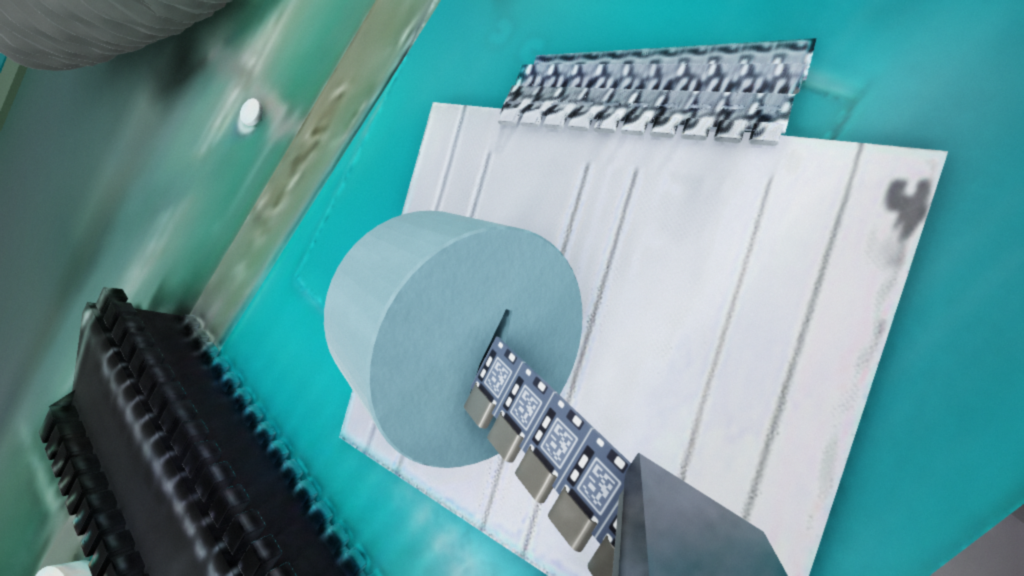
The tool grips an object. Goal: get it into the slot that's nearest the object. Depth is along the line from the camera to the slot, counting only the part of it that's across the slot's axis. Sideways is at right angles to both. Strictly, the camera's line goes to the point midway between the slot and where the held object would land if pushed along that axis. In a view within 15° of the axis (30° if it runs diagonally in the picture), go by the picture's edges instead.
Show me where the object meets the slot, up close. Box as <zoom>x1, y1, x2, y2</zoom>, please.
<zoom>380, 220, 730, 570</zoom>
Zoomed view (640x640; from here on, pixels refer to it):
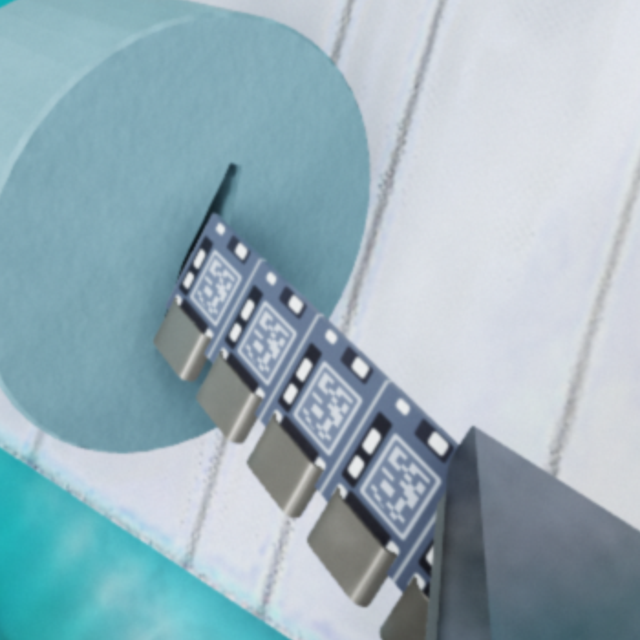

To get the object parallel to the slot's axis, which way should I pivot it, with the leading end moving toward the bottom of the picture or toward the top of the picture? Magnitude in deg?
down, 8°

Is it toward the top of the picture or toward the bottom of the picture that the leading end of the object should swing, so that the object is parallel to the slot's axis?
down

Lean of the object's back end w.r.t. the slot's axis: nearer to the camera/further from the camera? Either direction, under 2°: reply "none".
further

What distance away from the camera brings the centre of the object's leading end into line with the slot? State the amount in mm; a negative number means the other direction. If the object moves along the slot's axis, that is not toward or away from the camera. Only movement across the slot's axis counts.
2.4

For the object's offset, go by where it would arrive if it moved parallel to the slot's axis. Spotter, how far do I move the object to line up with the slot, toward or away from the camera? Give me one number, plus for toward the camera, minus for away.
-2.4 mm

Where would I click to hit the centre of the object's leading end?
(183, 274)

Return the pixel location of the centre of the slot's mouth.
(209, 243)

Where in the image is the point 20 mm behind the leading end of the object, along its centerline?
(274, 372)

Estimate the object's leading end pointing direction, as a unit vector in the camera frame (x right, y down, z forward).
[-0.59, -0.44, 0.68]

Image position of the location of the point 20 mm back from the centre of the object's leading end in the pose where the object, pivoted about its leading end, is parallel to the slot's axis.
(275, 343)

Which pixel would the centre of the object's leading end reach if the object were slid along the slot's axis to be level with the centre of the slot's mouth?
(176, 268)

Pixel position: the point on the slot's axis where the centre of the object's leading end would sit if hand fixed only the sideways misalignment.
(217, 248)
